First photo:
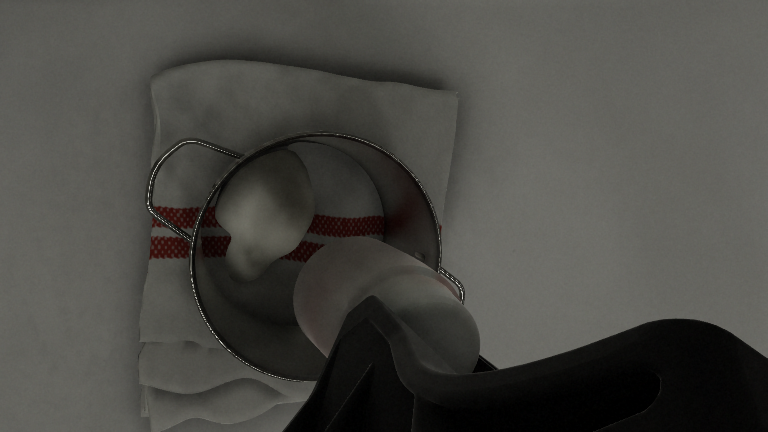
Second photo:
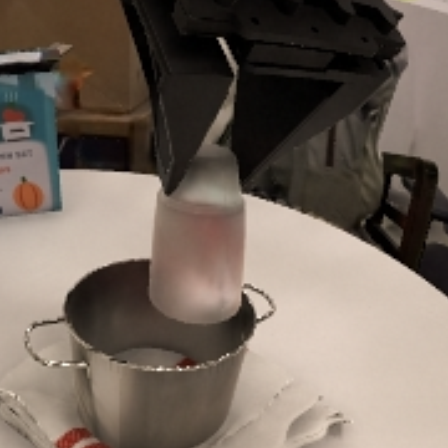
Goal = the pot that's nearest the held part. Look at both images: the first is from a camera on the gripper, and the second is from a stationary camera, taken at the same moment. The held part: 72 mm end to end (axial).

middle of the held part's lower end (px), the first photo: (354, 295)
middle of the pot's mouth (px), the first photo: (322, 260)
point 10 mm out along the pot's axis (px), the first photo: (328, 265)
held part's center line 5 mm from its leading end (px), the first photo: (357, 299)
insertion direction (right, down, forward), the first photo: [-0.30, -0.12, 0.95]
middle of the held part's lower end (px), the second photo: (194, 296)
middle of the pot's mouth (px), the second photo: (160, 305)
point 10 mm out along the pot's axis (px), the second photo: (161, 288)
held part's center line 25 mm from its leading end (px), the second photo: (200, 251)
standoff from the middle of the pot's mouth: 5.8 mm
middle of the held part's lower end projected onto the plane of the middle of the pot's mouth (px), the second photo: (193, 306)
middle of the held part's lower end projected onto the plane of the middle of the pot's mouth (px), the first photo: (350, 291)
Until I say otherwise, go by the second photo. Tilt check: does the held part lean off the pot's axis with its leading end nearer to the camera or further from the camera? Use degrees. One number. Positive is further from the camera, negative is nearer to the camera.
+2.0
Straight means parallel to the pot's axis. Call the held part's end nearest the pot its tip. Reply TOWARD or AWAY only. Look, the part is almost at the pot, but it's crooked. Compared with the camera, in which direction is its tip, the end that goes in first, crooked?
AWAY
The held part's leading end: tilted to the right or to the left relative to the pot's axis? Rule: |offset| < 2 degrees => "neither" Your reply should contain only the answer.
neither
